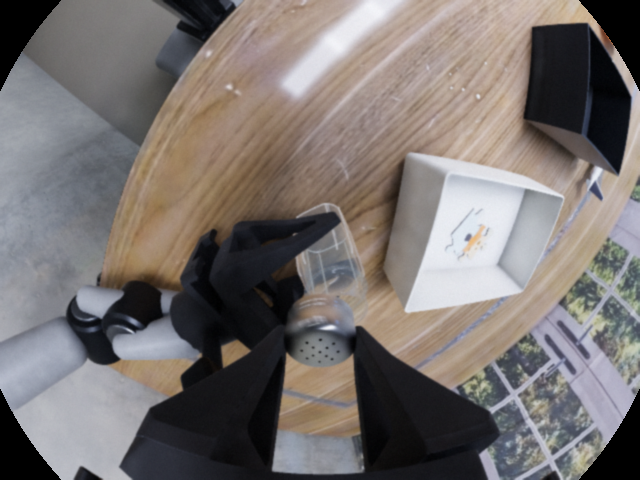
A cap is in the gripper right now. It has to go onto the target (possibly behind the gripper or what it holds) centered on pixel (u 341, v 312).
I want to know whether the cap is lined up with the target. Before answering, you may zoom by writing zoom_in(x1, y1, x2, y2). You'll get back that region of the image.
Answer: zoom_in(220, 200, 410, 390)
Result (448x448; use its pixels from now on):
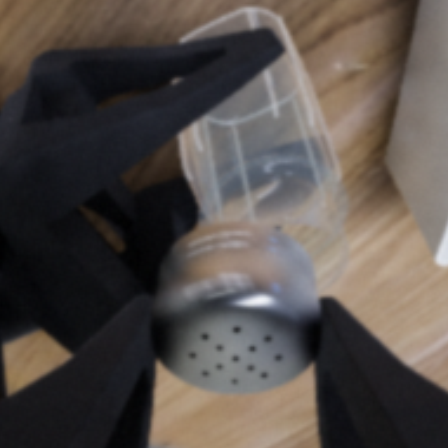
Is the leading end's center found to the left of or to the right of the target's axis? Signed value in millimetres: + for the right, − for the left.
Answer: -11.1
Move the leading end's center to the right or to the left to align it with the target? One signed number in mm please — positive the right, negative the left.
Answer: +11.1
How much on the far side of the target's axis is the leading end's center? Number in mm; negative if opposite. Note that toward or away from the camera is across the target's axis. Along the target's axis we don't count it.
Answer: -3.6
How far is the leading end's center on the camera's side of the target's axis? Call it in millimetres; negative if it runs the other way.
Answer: +3.6
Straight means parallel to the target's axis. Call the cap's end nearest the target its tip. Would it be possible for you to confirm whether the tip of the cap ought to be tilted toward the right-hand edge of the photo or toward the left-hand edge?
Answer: It ought to be tilted toward the left-hand edge.
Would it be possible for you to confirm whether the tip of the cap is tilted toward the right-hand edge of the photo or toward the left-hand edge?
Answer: It is tilted toward the right-hand edge.
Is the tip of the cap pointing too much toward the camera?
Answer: No
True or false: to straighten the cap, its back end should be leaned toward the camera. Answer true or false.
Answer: false
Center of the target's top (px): (285, 264)
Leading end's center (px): (237, 281)
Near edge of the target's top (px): (278, 216)
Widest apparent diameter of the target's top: 132 px
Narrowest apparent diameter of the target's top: 87 px
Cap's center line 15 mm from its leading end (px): (236, 334)
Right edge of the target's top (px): (350, 251)
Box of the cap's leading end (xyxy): [159, 221, 314, 331]
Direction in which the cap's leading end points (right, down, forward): [0.01, -0.43, 0.90]
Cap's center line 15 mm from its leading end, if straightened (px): (245, 337)
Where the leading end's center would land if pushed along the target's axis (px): (234, 262)
